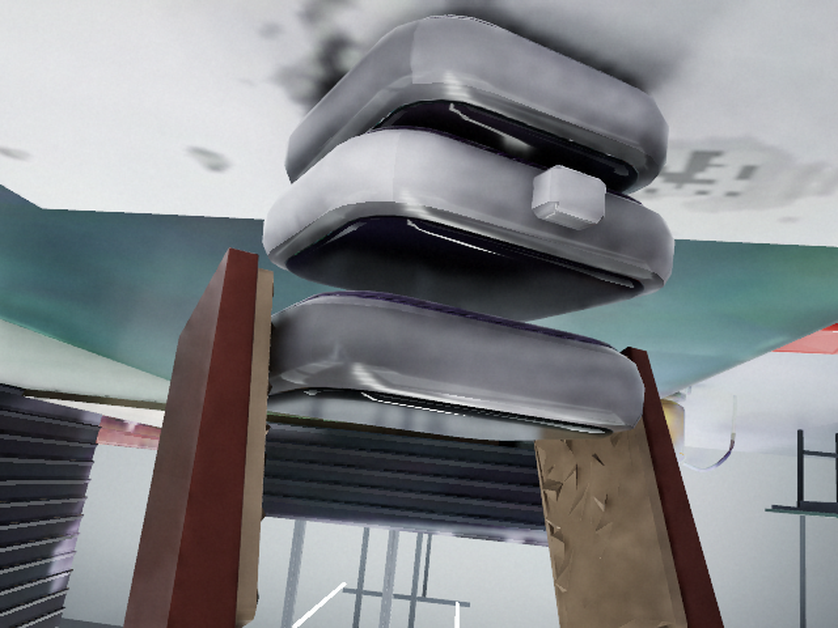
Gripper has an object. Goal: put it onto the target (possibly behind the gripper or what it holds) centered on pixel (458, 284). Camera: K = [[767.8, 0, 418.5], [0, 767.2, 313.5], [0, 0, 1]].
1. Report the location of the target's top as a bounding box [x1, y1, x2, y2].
[268, 212, 671, 328]
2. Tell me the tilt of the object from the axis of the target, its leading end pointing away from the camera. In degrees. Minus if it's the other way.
0
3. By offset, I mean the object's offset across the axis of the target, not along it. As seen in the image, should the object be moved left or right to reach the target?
Right
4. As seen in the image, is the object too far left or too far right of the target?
Too far left
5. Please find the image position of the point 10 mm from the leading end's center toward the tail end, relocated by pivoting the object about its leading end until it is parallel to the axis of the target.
[426, 394]
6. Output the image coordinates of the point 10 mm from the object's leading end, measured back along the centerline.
[427, 394]
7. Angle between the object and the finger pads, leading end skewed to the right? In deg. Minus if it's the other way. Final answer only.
-1
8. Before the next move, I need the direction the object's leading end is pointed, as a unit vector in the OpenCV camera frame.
[0.10, -0.97, 0.22]
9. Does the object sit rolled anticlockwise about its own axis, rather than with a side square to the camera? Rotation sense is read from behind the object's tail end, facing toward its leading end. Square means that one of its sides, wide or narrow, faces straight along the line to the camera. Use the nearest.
No
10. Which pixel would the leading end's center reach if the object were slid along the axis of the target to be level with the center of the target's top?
[437, 285]
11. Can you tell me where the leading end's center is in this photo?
[433, 324]
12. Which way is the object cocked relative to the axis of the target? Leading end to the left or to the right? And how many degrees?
0 degrees
